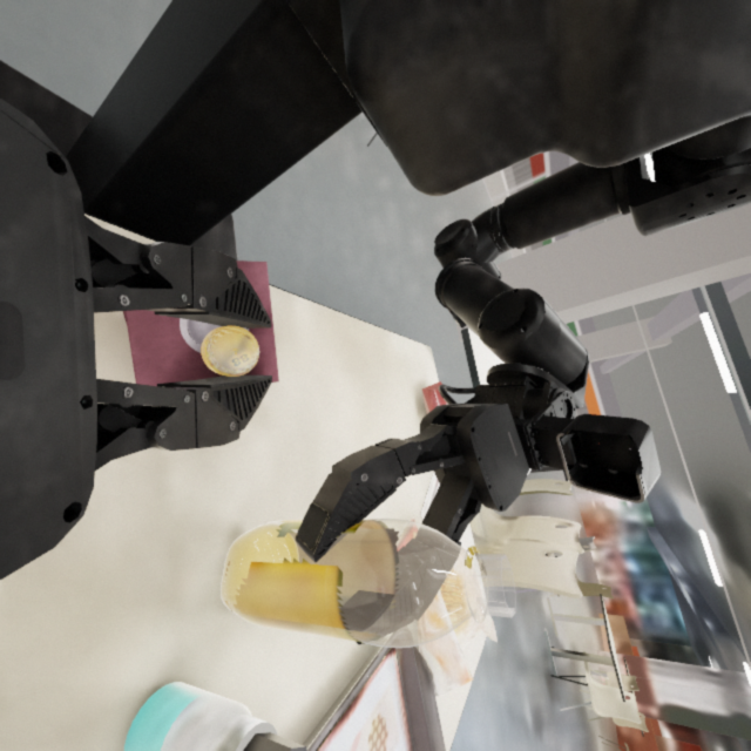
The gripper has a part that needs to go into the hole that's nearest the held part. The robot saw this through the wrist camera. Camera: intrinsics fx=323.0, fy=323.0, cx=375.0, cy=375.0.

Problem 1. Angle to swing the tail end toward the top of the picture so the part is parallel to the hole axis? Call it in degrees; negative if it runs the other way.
0
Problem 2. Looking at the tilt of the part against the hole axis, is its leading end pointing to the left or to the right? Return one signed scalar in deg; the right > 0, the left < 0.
-9
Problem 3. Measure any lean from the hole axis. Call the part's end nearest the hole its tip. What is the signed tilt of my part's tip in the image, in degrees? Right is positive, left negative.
-9°
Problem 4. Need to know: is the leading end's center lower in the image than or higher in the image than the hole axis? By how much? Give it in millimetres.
Lower, 16.7 mm
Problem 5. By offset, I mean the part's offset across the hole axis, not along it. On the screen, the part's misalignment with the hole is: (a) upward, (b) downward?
(b) downward
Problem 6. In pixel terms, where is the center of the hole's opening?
(215, 325)
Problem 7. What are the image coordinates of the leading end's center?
(228, 351)
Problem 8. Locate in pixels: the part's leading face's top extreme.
(227, 326)
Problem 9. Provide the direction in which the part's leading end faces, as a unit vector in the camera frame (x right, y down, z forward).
[-0.57, -0.07, 0.82]
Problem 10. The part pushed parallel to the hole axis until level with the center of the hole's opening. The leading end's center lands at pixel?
(227, 351)
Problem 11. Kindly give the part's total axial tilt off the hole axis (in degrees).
9°
